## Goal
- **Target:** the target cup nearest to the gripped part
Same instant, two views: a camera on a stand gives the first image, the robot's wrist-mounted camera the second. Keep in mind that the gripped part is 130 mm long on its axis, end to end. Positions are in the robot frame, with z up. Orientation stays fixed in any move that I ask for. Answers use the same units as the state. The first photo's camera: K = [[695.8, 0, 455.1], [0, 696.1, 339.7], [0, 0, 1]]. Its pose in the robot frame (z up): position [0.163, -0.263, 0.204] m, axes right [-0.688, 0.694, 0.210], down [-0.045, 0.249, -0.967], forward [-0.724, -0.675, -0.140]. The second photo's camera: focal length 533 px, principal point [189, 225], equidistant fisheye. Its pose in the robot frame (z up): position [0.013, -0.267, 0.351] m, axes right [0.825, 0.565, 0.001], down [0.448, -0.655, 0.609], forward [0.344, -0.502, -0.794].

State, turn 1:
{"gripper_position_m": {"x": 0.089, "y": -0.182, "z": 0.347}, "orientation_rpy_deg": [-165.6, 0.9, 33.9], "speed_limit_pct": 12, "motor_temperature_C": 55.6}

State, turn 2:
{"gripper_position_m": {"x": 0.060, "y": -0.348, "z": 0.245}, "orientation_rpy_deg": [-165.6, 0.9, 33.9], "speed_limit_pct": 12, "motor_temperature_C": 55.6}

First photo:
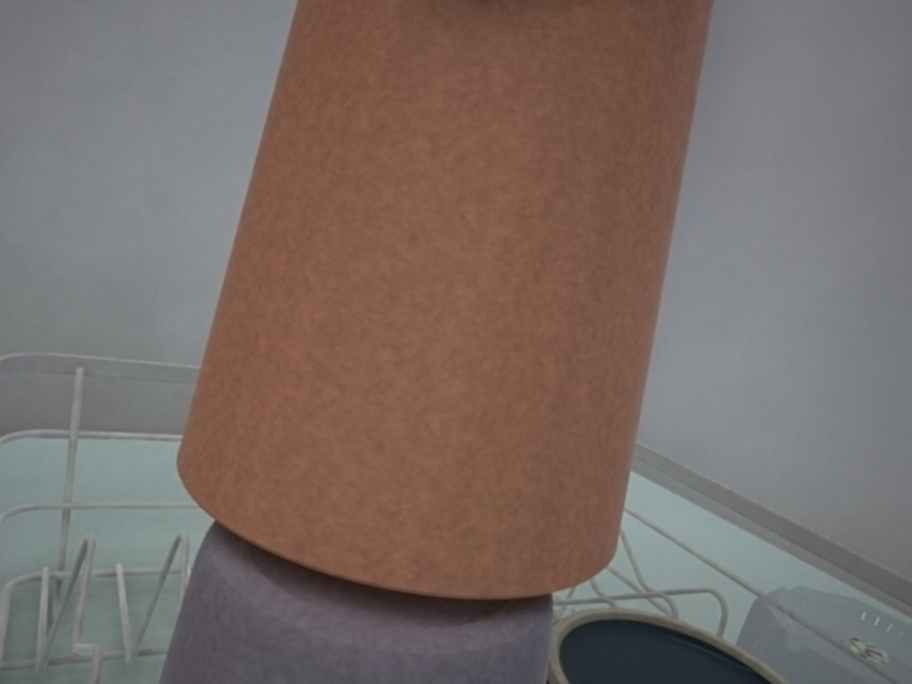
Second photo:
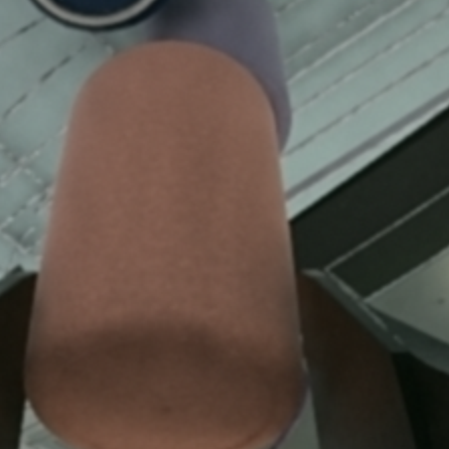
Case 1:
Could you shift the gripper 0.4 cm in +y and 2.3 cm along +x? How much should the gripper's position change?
{"x": 0.023, "y": 0.004, "z": 0.000}

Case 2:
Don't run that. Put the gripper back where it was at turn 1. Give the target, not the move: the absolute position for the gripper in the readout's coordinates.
{"x": 0.089, "y": -0.182, "z": 0.347}
